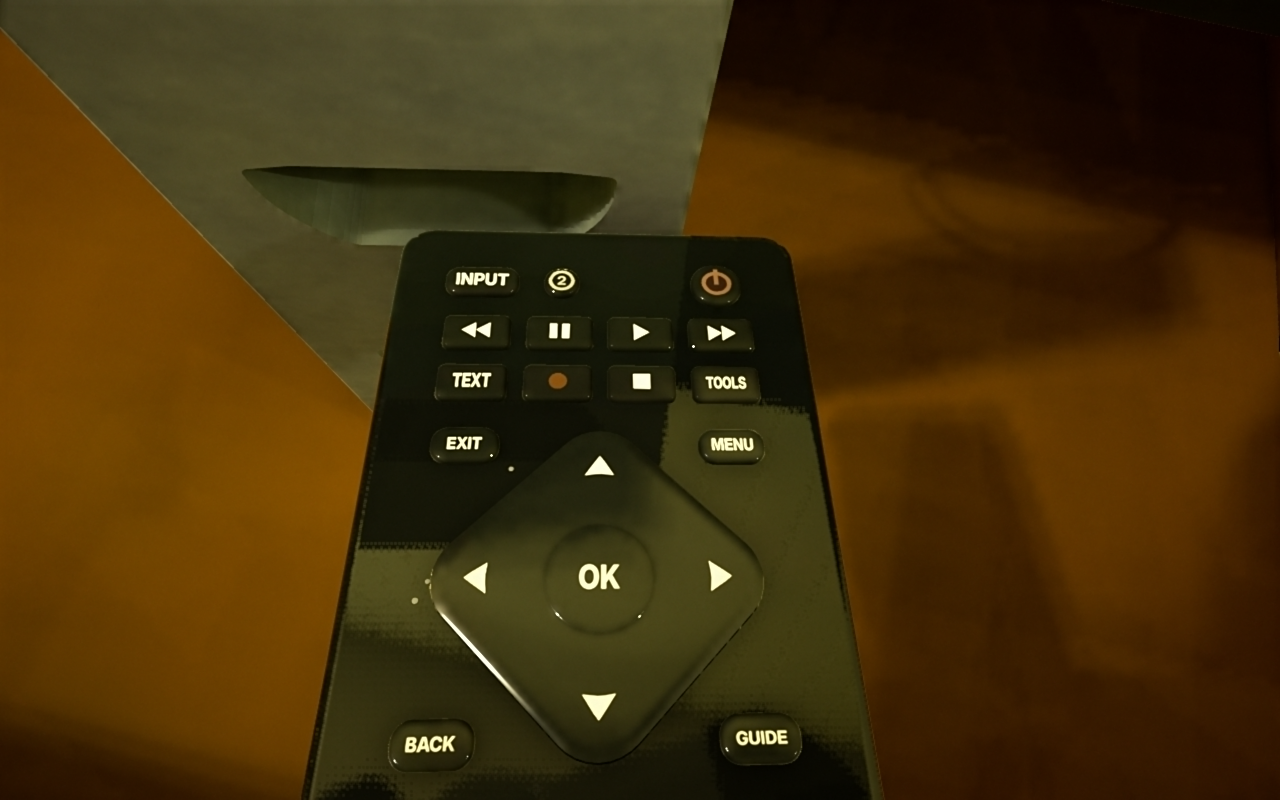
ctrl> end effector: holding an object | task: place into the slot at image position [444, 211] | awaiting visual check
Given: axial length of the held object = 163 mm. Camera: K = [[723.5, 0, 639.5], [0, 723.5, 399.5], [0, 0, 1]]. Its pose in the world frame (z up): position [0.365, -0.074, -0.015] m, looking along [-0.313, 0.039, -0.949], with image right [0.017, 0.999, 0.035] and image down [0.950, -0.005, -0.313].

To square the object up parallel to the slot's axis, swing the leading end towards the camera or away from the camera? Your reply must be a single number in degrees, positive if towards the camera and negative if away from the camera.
12
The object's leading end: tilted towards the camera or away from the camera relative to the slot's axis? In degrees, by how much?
Away, 12°
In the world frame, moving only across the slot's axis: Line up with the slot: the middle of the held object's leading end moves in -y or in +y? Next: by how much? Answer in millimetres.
-y, 25.7 mm
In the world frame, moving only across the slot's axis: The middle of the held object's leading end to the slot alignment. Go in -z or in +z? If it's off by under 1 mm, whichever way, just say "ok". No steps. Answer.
-z
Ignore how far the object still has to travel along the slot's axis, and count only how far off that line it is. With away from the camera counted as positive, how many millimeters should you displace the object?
7.7 mm
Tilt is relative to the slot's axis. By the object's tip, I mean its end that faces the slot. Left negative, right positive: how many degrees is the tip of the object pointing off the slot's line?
2°
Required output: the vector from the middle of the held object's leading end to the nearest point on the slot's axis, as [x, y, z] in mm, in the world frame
[0.0, -25.7, -4.2]
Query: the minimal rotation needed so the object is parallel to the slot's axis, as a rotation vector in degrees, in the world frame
[0, 13, 0]
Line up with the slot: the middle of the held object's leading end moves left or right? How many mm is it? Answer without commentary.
Left, 24.9 mm
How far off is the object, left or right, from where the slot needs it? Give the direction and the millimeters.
24.9 mm right
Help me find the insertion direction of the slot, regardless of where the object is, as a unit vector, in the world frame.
[-1.00, 0.00, 0.00]
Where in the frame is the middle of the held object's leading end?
[599, 274]
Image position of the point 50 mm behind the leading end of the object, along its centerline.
[598, 597]
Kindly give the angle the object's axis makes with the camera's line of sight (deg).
49°
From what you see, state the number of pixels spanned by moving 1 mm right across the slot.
6.3
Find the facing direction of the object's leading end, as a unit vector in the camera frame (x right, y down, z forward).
[-0.02, -0.86, 0.51]
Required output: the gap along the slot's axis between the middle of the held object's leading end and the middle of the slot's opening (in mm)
13.8 mm
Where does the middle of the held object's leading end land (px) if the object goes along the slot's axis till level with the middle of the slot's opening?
[599, 197]
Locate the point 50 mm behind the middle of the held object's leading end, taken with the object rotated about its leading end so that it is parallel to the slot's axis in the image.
[599, 610]
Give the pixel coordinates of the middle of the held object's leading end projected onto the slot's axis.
[438, 286]
